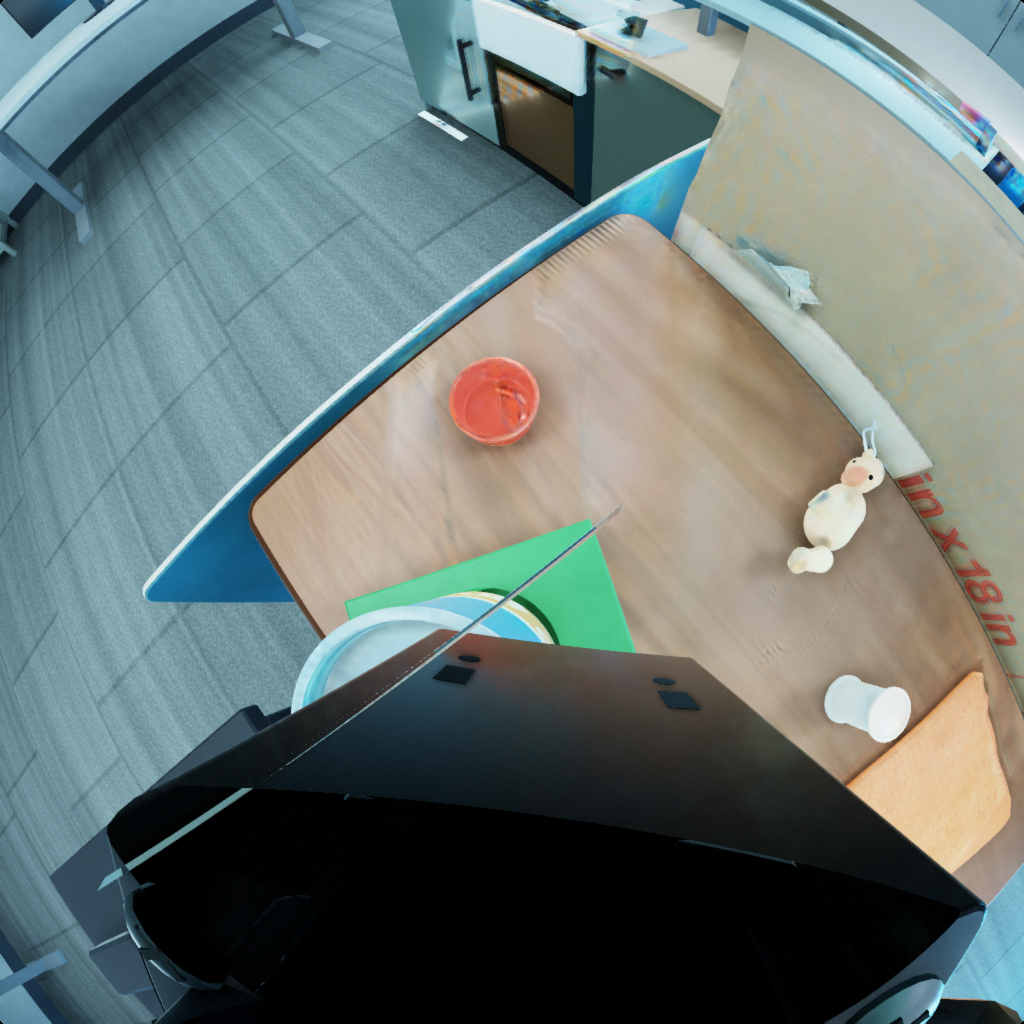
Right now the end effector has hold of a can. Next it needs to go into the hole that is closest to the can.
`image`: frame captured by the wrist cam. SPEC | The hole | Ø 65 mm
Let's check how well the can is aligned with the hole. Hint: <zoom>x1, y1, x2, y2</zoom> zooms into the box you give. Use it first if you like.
<zoom>300, 510, 600, 810</zoom>
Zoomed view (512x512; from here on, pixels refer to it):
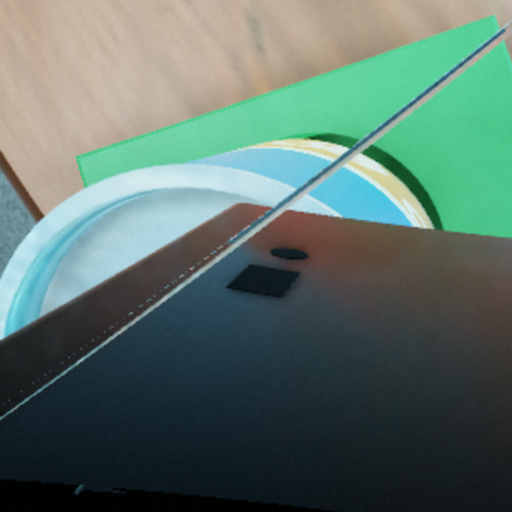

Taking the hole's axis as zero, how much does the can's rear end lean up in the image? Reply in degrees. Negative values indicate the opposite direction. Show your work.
Leading end at (299,282)
10 mm back along its center line: (291,292)
If it were straight, that would be at (291,290)
The difference has a component of 2.4 px down in the image
At about 4.63 px/mm, that's 2.4 / 4.63 = 0.5 mm
Its rear end leans asin(0.5 / 10) = 3° that way, so its leading end points up in the image
Answer: -3

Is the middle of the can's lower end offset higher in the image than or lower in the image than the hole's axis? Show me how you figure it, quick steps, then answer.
Leading end at (299,282), hole at (318,260)
Gap along the axis ≈ 27.9 mm
Pushed straight in, it lands at (318,264)
Its miss has a component of 3.9 px down in the image
Scale that way ≈ 3.87 px/mm
Offset = 3.9 / 3.87 = 1.0 mm
Answer: Lower

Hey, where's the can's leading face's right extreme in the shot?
(446,284)

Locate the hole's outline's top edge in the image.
(318,132)

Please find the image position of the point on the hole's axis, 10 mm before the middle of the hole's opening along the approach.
(312,266)

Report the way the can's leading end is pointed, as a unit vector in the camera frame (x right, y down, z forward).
[0.10, 0.10, 0.99]

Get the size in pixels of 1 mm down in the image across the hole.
3.9

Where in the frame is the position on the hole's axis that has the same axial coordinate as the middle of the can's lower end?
(299,278)
